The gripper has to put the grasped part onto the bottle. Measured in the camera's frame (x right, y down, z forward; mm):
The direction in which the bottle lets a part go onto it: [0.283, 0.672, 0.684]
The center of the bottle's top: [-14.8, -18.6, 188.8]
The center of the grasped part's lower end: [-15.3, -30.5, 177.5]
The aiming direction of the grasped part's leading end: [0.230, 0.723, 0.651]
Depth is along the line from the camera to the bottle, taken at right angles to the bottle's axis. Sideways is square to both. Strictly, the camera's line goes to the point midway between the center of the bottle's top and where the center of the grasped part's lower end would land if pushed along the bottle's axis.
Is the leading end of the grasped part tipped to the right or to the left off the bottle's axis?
left

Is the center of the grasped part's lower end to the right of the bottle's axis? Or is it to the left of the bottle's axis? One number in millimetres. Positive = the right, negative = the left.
4.1

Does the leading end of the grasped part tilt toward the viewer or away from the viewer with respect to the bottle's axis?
toward
